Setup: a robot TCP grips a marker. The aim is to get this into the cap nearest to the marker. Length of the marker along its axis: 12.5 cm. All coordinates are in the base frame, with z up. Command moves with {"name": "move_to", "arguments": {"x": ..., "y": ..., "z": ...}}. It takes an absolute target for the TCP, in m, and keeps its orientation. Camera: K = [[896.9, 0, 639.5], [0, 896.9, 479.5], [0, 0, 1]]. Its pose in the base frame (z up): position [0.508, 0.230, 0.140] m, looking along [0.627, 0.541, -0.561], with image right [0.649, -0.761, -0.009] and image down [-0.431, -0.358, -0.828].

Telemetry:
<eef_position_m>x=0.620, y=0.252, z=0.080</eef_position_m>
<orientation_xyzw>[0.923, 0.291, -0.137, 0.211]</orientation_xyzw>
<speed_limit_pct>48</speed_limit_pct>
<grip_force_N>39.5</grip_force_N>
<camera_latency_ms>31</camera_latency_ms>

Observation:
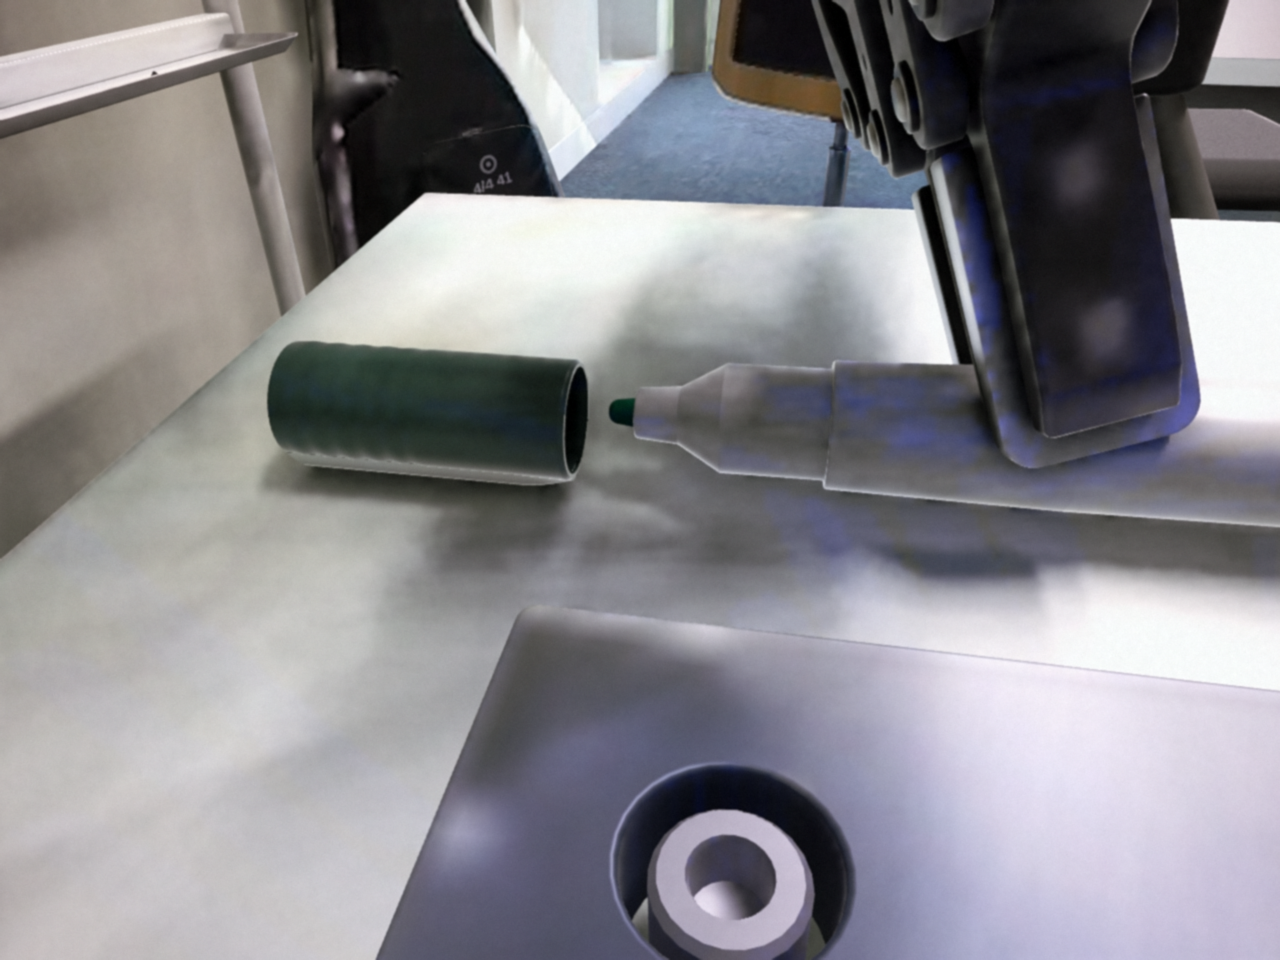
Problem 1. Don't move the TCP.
{"name": "move_to", "arguments": {"x": 0.620, "y": 0.252, "z": 0.080}}
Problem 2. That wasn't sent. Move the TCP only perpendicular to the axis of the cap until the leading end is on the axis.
{"name": "move_to", "arguments": {"x": 0.620, "y": 0.252, "z": 0.078}}
